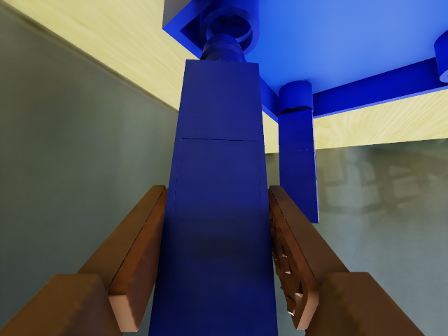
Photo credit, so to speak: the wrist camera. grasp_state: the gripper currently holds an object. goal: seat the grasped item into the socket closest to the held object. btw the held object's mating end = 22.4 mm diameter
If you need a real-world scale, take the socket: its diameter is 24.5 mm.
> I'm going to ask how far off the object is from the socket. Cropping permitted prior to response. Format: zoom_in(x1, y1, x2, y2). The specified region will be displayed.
zoom_in(90, 0, 320, 230)
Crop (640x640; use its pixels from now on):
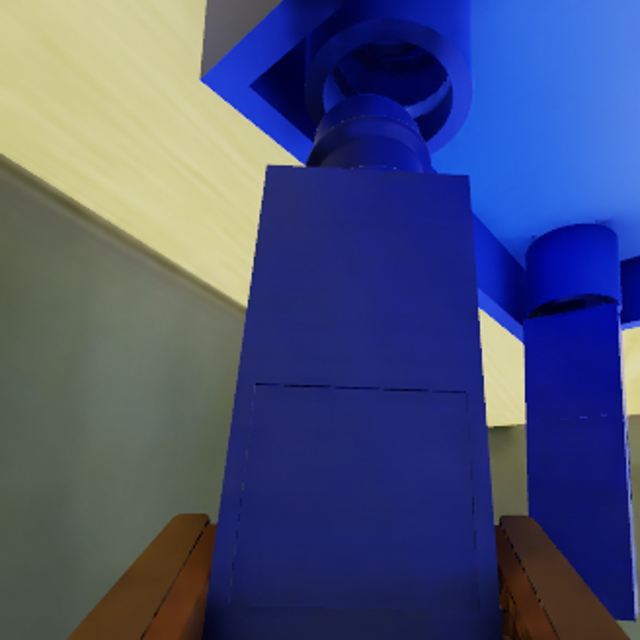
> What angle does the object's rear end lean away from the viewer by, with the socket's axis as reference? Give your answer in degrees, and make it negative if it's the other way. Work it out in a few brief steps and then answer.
If it were straight, the object would be seen about 49° from end-on
It's seen about 36° from end-on
Its rear end leans 49 - 36 = 13° toward the viewer, so its leading end points away from the viewer
Answer: -13
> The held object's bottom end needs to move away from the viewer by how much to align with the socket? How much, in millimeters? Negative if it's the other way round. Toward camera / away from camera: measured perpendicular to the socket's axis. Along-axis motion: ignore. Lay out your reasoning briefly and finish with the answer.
Leading end at [367, 147], socket at [387, 103]
Gap along the axis ≈ 8.3 mm
Pushed straight in, it lands at [368, 109]
Its miss has a component of 6.4 px away from the viewer
Scale that way ≈ 4.47 px/mm
Offset = 6.4 / 4.47 = 1.4 mm
Answer: -1.4
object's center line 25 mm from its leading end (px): [364, 248]
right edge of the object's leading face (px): [421, 148]
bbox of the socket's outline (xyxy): [323, 39, 453, 152]
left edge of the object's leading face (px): [313, 146]
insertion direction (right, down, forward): [0.02, -0.99, 0.15]
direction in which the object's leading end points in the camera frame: [0.02, -0.93, 0.37]
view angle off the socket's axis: 46 degrees
